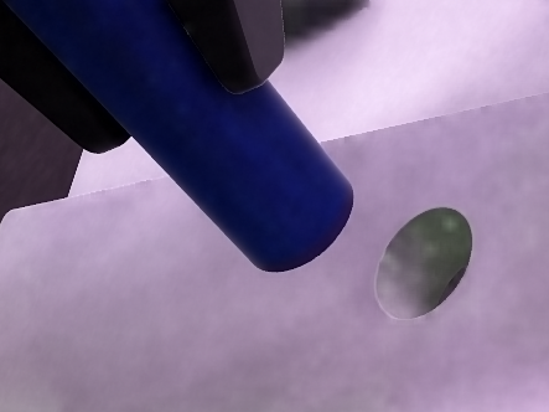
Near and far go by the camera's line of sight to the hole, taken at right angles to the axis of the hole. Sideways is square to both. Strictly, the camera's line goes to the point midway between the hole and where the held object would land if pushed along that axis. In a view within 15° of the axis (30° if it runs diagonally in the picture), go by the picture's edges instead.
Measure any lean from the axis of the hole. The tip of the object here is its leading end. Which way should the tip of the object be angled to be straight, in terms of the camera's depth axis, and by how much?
Toward the camera, 2°
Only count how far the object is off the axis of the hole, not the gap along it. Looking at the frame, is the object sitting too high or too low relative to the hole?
Too low
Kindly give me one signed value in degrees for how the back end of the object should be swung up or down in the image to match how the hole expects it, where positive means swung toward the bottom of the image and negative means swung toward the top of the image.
+12°
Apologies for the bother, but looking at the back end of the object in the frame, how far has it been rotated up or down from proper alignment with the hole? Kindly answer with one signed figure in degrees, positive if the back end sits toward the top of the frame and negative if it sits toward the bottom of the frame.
+12°
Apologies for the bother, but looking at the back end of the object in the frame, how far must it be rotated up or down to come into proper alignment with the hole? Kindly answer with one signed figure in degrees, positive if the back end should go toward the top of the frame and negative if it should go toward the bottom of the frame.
-12°
